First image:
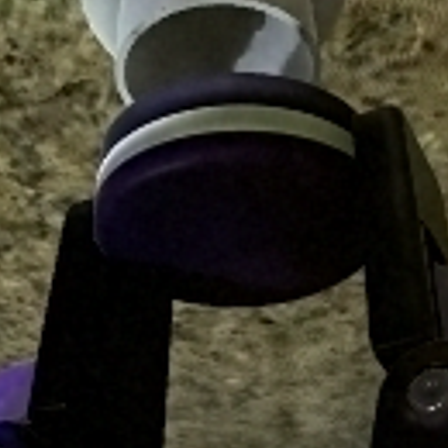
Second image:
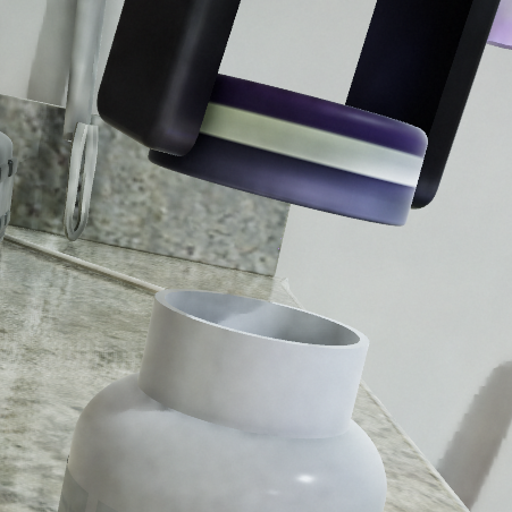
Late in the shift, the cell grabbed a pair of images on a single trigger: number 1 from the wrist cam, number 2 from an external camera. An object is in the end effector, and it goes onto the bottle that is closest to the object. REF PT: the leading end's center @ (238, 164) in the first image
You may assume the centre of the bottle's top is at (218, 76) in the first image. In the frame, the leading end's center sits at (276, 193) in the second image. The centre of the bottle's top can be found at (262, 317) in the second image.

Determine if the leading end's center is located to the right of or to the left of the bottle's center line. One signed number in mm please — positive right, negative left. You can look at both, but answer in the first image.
2.2
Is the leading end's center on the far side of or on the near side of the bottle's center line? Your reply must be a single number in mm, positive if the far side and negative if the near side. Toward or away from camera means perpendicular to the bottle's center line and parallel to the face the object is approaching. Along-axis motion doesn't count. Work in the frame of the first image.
-0.4
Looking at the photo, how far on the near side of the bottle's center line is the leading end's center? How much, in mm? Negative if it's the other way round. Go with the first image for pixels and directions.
0.4
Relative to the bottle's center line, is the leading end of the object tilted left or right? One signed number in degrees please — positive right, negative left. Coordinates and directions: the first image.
2
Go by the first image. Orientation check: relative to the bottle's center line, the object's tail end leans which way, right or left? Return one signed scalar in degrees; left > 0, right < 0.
2
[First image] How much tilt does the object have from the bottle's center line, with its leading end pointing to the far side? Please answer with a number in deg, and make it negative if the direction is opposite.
-1
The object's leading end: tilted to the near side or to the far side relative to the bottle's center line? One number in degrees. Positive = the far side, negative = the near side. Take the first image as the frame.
-1
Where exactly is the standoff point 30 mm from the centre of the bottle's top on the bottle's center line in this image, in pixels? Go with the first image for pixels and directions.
(227, 226)
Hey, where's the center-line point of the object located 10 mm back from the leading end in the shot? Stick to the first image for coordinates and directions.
(239, 219)
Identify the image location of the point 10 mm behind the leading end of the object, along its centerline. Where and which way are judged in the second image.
(293, 127)
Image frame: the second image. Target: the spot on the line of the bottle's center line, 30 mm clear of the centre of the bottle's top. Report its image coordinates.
(305, 124)
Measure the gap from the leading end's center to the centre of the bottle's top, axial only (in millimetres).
19.2 mm
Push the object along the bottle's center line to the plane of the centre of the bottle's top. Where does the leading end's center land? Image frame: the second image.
(249, 315)
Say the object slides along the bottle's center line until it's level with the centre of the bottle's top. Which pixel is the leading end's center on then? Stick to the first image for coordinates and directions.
(231, 73)
